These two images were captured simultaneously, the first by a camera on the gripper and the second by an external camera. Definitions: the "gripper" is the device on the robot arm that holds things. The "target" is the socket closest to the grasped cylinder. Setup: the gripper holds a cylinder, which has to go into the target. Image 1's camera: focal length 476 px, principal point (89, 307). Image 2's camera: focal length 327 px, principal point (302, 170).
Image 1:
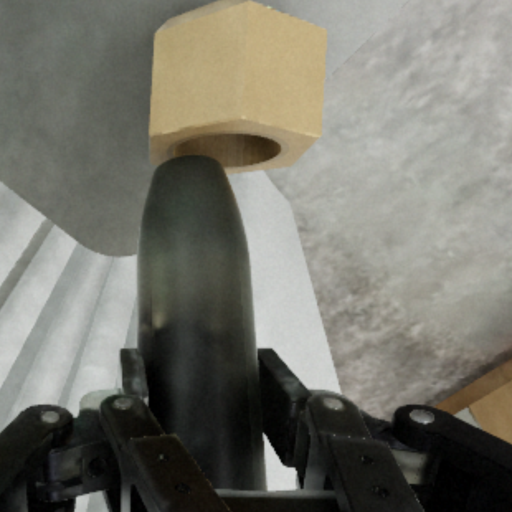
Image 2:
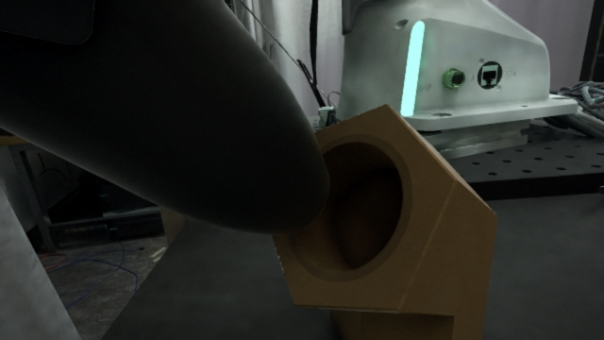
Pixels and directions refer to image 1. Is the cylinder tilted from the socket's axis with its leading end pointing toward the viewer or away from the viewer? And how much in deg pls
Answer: 12° away

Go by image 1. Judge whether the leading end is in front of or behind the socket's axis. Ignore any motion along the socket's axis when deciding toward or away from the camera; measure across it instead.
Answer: Behind
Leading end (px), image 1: (187, 169)
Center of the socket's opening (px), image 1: (225, 152)
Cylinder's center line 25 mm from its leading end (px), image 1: (190, 234)
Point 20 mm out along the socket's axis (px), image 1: (222, 209)
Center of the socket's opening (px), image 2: (340, 203)
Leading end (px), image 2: (293, 196)
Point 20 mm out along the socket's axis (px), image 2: (290, 181)
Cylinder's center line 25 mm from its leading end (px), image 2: (239, 151)
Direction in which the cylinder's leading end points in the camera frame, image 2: [0.51, 0.49, 0.71]
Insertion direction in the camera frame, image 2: [0.66, 0.33, 0.67]
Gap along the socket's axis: 5 mm
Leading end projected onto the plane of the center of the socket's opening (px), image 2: (305, 201)
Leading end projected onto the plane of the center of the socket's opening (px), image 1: (188, 155)
